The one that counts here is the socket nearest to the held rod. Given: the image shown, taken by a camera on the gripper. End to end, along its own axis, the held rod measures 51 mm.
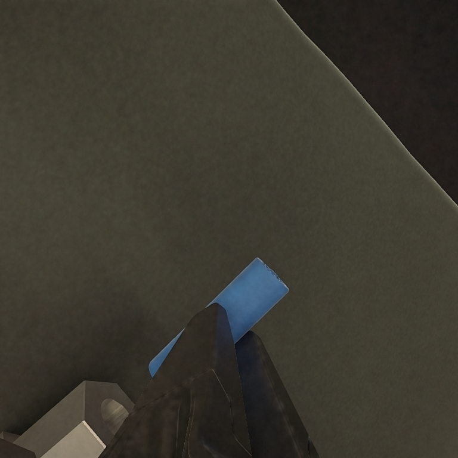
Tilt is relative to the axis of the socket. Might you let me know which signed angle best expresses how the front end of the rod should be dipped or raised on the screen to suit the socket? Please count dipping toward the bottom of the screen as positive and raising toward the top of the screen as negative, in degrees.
-4°
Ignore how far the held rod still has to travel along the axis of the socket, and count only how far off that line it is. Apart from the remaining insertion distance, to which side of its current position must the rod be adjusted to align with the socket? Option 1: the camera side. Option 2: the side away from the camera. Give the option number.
2
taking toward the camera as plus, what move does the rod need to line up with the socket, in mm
-10 mm
